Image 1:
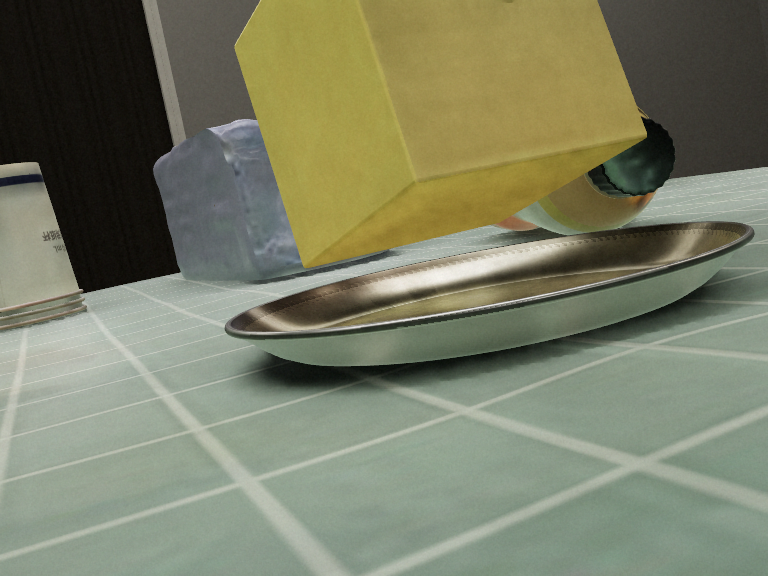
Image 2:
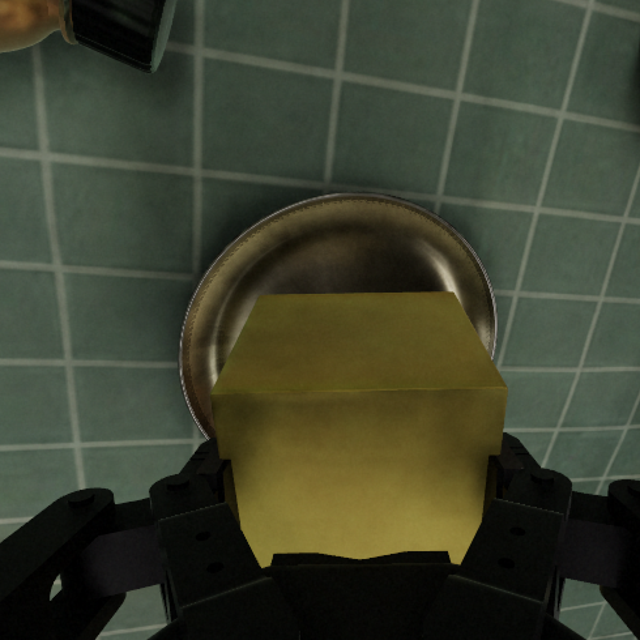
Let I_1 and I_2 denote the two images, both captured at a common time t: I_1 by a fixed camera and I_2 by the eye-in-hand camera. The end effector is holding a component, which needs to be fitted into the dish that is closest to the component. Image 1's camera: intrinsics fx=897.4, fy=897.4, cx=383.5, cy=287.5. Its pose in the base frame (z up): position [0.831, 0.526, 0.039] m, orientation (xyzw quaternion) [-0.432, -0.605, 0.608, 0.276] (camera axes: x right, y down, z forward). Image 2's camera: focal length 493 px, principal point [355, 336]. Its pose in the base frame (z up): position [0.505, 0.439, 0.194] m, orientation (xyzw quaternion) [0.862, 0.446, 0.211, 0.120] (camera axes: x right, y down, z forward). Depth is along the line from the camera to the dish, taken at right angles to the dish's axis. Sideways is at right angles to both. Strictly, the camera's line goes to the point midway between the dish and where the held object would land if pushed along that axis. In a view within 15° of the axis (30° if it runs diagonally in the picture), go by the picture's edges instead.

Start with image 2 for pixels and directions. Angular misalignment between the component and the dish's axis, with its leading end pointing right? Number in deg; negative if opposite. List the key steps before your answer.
Leading end at [357, 377]
50 mm back along its center line: [358, 459]
If it were straight, that would be at [400, 455]
The difference has a component of 38.2 px left
At about 3.33 px/mm, that's 38.2 / 3.33 = 11.5 mm
Its rear end leans asin(11.5 / 50) = 13° that way, so its leading end points right
Final answer: +13
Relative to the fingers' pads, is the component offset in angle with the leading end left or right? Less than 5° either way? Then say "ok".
ok
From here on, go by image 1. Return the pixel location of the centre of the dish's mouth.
[479, 273]
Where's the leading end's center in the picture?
[466, 207]
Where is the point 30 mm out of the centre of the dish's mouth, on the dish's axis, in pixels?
[458, 163]
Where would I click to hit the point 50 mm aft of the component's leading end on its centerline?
[408, 38]
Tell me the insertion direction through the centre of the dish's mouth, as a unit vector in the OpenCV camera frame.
[0.19, 0.98, 0.11]
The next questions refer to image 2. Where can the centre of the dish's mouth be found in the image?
[348, 359]
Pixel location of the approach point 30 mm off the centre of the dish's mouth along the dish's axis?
[368, 394]
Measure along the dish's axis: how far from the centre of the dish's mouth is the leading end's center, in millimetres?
18.0 mm
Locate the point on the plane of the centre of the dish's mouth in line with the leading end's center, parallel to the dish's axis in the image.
[346, 358]
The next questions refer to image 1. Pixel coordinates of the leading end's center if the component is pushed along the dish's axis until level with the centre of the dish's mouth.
[478, 272]
